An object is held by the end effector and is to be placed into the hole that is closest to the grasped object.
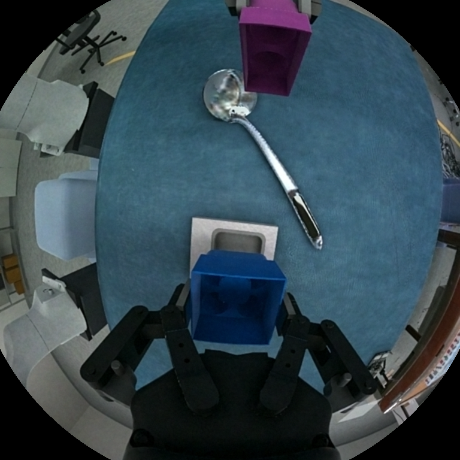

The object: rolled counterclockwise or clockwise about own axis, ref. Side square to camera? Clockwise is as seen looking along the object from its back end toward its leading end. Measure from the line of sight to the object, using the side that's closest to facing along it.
Clockwise
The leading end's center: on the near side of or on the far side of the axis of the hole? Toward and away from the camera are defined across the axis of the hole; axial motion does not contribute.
Far side
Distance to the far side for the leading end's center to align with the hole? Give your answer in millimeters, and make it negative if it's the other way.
-4.9
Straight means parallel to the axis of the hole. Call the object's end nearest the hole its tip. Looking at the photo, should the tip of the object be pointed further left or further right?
It should be pointed further right.
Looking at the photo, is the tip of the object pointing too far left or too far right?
It's pointing too far left.
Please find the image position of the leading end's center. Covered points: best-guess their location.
[234, 279]
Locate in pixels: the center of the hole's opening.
[236, 256]
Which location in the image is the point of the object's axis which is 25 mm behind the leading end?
[234, 292]
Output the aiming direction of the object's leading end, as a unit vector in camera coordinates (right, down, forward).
[0.01, -0.18, 0.98]
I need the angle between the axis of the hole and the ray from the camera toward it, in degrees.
18
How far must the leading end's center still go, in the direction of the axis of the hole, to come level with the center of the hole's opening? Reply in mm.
Hard to tell at this size: roughly 45 to 69 mm. A closer look would help.
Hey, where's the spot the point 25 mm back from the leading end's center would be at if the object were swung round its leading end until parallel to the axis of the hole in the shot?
[231, 291]
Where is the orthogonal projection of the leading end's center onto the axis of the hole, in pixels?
[231, 274]
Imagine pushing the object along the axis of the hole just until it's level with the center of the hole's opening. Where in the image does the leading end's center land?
[238, 260]
